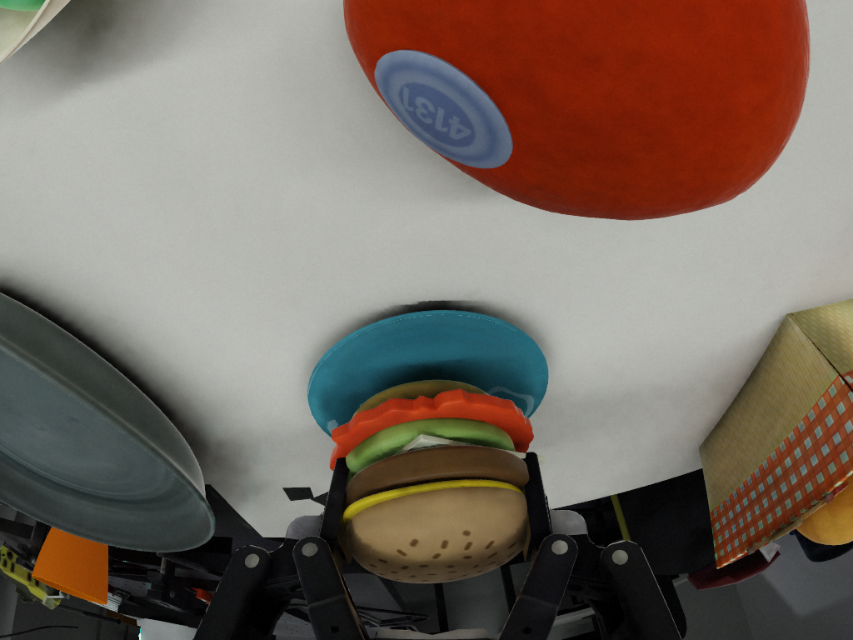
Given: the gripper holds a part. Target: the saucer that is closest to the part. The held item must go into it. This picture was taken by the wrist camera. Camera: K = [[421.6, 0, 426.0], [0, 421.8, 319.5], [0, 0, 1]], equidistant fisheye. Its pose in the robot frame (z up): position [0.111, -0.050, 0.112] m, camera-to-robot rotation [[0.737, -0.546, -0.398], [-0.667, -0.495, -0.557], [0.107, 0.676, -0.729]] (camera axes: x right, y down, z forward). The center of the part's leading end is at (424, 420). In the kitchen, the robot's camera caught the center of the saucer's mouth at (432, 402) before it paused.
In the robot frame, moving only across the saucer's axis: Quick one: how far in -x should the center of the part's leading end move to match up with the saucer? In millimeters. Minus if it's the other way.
-8
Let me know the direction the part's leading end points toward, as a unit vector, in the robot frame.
[0.01, 0.01, -1.00]
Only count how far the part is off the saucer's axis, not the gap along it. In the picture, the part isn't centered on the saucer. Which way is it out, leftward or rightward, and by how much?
Leftward, 4 mm
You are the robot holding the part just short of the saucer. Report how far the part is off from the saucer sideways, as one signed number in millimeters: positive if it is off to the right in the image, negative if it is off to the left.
-4 mm
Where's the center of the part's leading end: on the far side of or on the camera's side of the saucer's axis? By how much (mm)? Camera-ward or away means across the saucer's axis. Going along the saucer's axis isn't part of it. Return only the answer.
8 mm to the far side
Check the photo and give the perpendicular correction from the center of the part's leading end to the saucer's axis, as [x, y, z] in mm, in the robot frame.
[8.0, 3.6, 0.0]
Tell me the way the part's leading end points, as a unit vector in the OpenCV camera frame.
[-0.10, -0.69, 0.72]
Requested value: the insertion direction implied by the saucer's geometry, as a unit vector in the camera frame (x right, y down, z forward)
[-0.11, -0.68, 0.73]
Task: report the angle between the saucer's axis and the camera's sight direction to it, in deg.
54.4
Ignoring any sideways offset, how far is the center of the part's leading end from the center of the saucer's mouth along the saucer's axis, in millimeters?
3 mm
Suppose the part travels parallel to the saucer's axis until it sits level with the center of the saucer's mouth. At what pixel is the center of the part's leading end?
(424, 414)
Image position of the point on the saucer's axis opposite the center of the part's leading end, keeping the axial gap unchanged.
(433, 408)
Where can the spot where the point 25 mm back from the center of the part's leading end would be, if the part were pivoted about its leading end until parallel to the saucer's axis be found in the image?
(431, 474)
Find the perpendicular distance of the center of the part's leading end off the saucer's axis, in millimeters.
9
